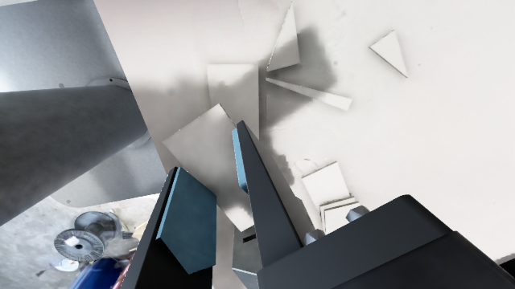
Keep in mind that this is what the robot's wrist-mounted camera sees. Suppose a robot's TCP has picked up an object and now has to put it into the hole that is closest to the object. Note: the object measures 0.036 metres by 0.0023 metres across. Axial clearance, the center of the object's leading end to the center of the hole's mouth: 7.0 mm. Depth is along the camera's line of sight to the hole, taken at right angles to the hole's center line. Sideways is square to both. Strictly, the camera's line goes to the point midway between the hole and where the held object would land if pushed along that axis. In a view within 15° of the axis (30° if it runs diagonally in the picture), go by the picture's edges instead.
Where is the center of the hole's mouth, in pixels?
(270, 230)

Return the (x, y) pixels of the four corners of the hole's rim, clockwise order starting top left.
(242, 238), (297, 217), (298, 221), (242, 243)

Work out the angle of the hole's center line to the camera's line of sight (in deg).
45

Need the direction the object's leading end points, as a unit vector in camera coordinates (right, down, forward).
[0.54, 0.79, 0.30]

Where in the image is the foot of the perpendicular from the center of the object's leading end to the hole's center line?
(265, 222)

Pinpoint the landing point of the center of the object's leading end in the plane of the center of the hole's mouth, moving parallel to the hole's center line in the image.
(269, 224)

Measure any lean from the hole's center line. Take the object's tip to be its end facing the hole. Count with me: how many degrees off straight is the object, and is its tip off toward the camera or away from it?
5 degrees, toward the camera.

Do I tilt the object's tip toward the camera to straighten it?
No.

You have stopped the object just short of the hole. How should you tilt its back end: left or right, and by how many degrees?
Right, 7°

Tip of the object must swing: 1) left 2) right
1

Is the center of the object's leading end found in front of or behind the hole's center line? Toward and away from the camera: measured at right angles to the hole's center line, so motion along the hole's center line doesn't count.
behind

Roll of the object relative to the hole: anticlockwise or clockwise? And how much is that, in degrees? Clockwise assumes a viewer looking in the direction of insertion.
0 degrees
